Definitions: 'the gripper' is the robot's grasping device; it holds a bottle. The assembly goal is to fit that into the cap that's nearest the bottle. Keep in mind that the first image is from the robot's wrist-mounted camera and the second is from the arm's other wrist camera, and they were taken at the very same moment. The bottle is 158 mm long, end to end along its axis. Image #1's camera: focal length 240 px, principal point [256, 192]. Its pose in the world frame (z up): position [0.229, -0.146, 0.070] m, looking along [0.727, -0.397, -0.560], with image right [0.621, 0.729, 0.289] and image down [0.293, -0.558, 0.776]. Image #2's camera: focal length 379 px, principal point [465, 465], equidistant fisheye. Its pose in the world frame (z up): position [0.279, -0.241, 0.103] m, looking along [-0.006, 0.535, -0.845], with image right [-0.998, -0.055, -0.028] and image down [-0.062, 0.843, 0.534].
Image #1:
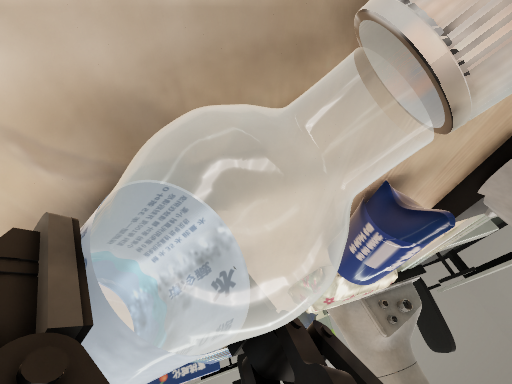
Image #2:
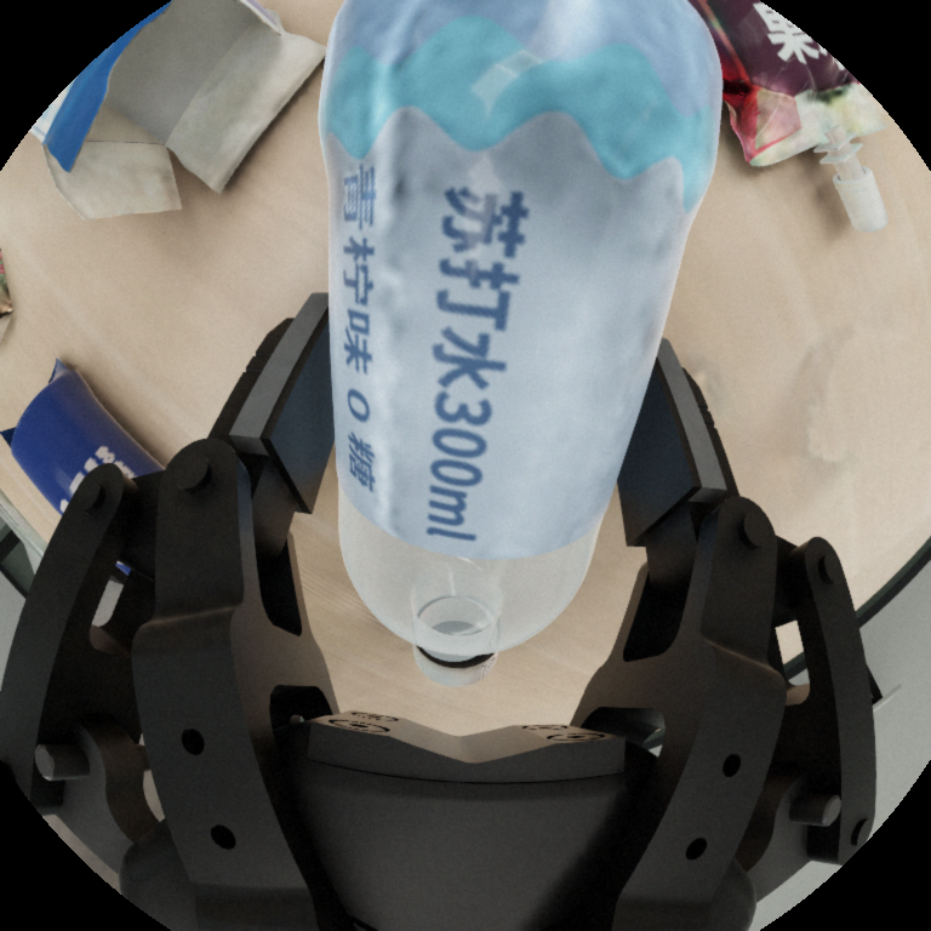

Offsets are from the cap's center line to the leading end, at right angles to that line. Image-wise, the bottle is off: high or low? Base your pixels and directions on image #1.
Low
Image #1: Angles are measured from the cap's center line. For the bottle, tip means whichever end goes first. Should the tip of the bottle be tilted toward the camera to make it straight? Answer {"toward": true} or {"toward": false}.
{"toward": true}
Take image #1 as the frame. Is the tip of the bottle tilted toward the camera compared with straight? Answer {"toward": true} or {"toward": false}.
{"toward": false}
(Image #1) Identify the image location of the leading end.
[390, 97]
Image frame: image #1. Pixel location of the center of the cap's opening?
[398, 77]
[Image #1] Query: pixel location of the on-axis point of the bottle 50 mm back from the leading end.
[230, 220]
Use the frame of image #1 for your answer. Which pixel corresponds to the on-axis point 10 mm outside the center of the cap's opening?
[356, 109]
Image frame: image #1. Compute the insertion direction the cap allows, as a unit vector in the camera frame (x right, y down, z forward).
[0.73, -0.56, -0.39]
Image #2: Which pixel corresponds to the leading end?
[452, 627]
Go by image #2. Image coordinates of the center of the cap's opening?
[457, 628]
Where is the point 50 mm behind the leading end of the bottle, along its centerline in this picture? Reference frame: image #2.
[467, 520]
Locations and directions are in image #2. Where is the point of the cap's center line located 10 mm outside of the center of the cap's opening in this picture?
[458, 612]
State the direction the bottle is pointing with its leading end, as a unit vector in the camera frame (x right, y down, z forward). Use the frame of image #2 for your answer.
[-0.09, 0.81, 0.58]
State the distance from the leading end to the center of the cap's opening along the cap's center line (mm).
3.3 mm
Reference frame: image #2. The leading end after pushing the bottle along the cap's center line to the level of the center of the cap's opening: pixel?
[452, 632]
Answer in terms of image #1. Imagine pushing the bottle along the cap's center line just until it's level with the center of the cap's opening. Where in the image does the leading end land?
[405, 86]
